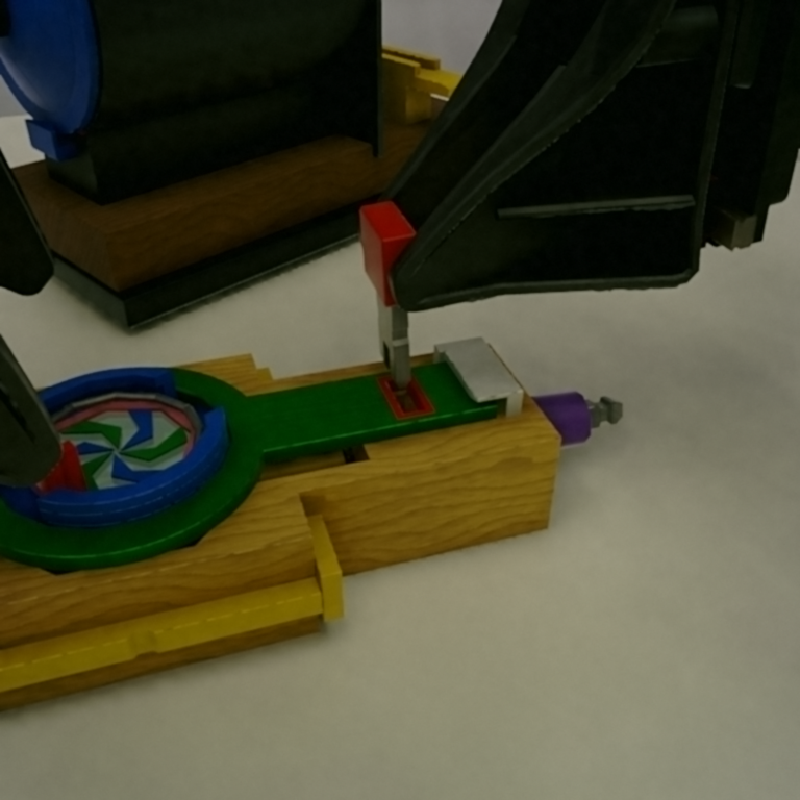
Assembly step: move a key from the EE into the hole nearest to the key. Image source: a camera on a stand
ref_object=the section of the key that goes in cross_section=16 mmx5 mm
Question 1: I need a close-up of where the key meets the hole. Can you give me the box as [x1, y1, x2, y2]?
[190, 140, 510, 460]
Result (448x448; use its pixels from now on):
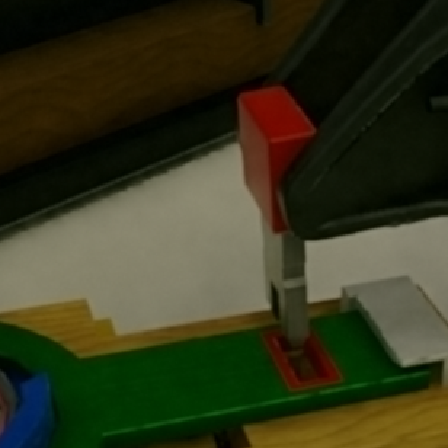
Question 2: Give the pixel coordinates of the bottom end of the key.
(288, 330)
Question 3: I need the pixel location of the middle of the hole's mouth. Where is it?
(300, 356)
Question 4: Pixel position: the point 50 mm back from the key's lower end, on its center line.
(277, 121)
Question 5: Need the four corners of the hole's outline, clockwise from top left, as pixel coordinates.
(274, 337), (302, 332), (327, 375), (299, 381)
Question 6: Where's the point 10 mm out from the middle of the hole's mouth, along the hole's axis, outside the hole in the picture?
(301, 318)
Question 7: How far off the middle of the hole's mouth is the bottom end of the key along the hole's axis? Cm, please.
0.61 cm
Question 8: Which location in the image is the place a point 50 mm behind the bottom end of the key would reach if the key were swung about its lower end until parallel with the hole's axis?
(288, 116)
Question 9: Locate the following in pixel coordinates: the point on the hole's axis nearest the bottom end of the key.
(300, 333)
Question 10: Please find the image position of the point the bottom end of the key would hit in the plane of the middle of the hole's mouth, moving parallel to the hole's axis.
(288, 353)
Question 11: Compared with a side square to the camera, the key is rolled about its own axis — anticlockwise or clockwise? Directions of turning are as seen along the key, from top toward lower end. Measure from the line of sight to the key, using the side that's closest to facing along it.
anticlockwise
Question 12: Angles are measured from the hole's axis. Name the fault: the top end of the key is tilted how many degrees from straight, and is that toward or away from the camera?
2 degrees toward the camera
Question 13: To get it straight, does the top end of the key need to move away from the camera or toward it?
Away
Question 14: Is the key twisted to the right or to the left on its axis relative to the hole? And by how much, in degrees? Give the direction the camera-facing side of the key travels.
0°
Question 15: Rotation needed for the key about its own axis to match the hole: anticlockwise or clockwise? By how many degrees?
0°
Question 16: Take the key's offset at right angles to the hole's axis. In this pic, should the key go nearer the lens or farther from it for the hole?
Nearer
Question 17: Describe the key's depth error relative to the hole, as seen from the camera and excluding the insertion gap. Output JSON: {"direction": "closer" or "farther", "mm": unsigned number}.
{"direction": "farther", "mm": 1.0}
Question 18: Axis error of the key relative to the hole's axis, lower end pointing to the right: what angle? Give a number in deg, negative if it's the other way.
2
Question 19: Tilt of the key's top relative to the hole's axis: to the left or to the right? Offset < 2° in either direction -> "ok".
left
